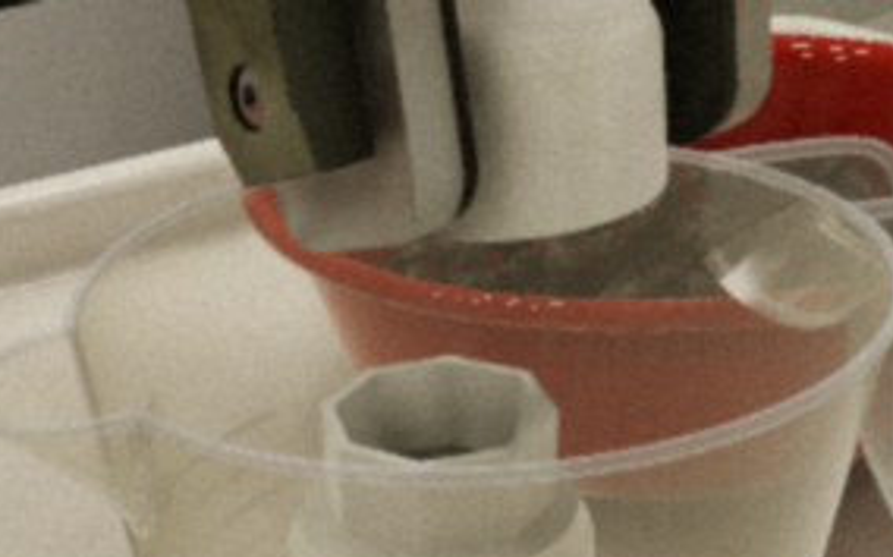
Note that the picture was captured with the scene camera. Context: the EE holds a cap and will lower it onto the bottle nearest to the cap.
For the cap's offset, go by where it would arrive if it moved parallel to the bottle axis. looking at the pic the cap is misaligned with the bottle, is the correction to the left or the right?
to the left

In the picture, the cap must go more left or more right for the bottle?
More left

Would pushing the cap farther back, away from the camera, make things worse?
No
